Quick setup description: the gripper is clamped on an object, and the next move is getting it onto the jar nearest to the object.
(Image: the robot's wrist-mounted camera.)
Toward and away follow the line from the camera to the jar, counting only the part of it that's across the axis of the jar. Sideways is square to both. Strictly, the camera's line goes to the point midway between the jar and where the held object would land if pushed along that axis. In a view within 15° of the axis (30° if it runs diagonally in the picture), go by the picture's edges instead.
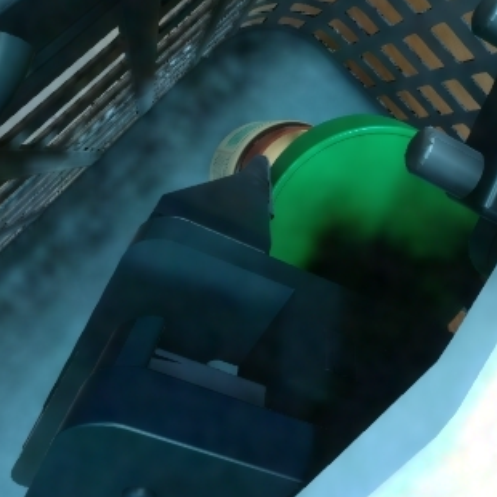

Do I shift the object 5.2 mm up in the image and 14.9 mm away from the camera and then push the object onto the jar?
No. Tilt the object's back end 14 degrees up in the image and 12 degrees away from the camera, pivoting on its leading end. Then make that move, and push it straight on.
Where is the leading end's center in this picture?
(361, 218)
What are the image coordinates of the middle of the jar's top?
(306, 185)
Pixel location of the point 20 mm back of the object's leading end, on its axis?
(376, 244)
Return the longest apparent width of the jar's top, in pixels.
122 px
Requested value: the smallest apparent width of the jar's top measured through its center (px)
108 px
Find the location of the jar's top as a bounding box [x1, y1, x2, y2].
[247, 126, 358, 247]
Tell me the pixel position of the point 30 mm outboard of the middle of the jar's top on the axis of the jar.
(331, 193)
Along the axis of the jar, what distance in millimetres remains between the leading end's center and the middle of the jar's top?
86.1 mm
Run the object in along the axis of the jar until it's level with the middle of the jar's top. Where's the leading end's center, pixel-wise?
(275, 187)
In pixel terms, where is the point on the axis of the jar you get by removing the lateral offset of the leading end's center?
(403, 214)
